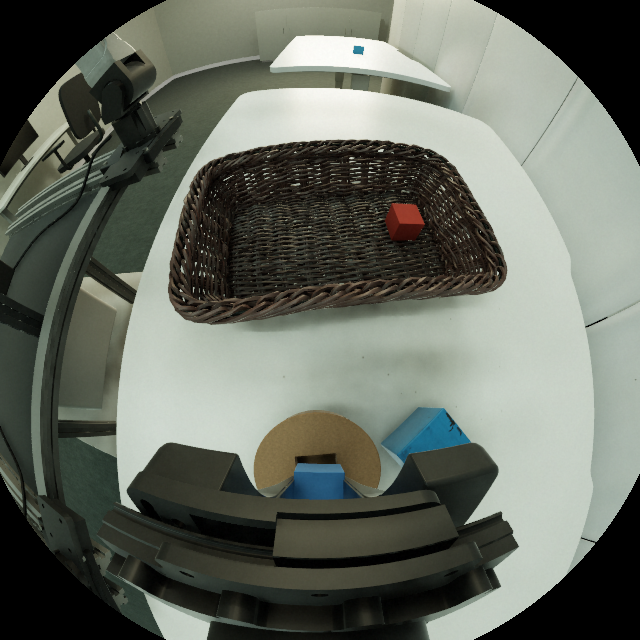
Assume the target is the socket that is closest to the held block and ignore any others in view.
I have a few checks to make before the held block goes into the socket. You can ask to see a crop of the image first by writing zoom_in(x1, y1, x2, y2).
zoom_in(290, 410, 390, 510)
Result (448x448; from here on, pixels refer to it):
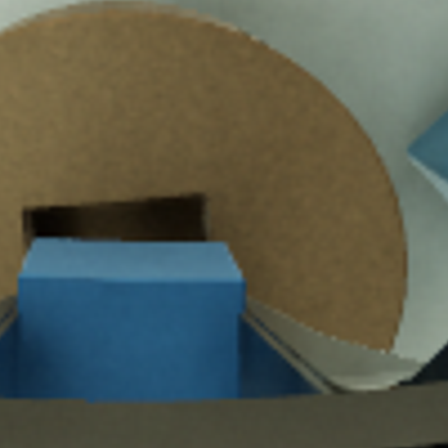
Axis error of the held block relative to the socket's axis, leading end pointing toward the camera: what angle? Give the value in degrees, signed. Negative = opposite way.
-4.8
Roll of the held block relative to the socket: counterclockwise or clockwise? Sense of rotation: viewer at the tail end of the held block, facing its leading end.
clockwise
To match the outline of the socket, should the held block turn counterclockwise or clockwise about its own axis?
counterclockwise
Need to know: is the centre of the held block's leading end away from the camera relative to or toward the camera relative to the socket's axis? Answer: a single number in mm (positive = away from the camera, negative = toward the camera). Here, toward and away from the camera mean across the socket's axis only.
3
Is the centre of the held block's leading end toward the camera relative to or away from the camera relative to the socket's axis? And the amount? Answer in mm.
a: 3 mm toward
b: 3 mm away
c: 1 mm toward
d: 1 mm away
b
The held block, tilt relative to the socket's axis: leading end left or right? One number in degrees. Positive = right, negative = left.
0.0
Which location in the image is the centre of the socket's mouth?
(122, 286)
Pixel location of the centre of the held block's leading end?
(127, 328)
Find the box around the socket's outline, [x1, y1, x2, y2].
[20, 192, 223, 374]
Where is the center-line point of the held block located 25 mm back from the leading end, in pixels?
(129, 374)
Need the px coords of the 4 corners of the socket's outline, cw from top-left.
(20, 208), (207, 192), (223, 358), (39, 374)
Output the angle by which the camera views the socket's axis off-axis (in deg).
17.8°
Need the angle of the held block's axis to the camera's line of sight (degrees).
15.2°
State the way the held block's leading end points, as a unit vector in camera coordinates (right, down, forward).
[-0.02, 0.39, 0.92]
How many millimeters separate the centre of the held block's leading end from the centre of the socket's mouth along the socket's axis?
Hard to tell at this size: about 4 to 24 mm. A closer look would help.
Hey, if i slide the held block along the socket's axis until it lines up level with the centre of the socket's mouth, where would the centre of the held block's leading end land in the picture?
(126, 304)
